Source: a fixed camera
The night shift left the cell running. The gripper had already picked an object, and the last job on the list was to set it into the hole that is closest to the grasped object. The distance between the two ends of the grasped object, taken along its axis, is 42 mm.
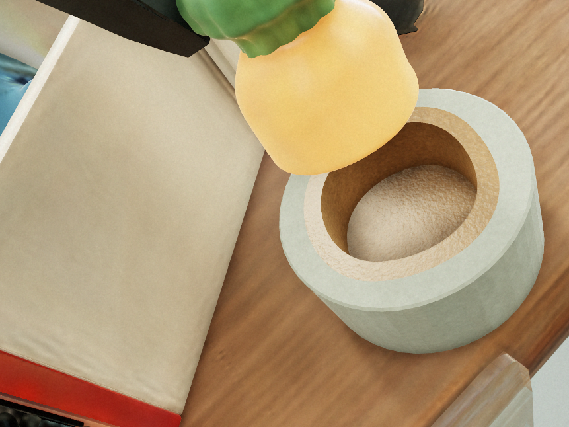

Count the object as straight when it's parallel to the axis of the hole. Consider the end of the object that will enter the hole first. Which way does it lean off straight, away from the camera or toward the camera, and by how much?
Toward the camera, 9°
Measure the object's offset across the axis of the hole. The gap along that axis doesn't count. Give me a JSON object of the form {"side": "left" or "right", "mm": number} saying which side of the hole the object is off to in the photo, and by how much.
{"side": "left", "mm": 2.5}
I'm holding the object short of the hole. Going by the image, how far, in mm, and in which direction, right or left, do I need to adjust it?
2.5 mm, right
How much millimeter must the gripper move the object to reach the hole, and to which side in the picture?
2.5 mm to the right
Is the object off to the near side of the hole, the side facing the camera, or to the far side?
far
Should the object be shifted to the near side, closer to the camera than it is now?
Yes
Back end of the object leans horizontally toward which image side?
Left
